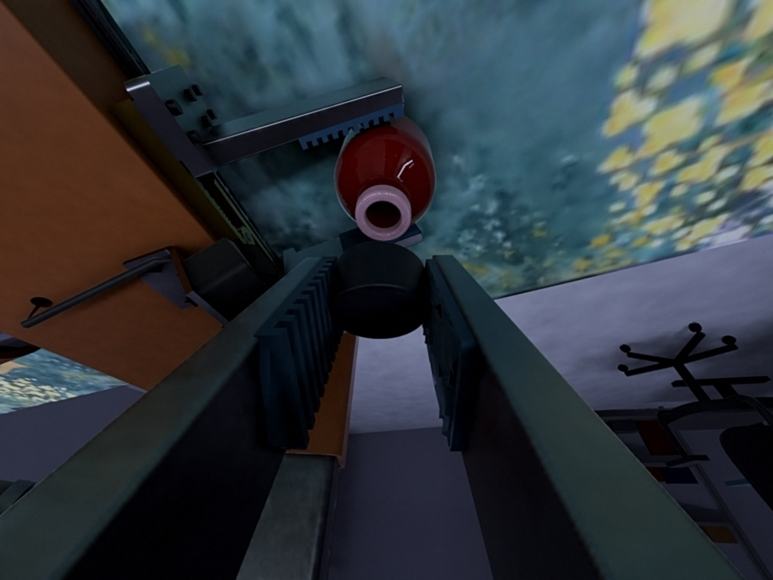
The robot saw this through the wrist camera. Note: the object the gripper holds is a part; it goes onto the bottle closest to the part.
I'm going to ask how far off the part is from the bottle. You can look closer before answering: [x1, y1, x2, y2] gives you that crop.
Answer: [270, 100, 510, 340]
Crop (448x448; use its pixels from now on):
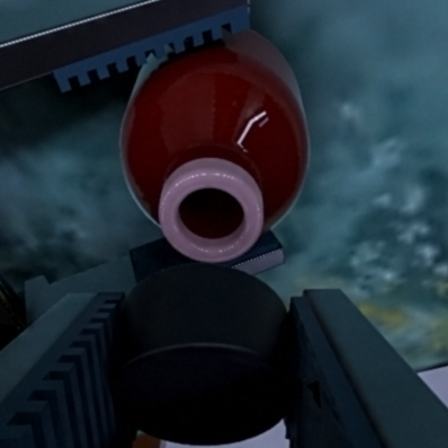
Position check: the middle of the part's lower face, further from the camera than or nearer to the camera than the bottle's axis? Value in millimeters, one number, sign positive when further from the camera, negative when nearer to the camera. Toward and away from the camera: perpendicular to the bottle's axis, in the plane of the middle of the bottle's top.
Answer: -4.1
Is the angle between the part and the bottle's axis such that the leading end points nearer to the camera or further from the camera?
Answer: Nearer
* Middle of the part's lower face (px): [204, 327]
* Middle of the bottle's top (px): [210, 222]
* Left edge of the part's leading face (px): [118, 323]
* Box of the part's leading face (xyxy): [119, 261, 288, 377]
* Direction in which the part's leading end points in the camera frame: [0.01, -0.78, 0.63]
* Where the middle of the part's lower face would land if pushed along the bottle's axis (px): [211, 204]
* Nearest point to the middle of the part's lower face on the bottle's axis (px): [202, 345]
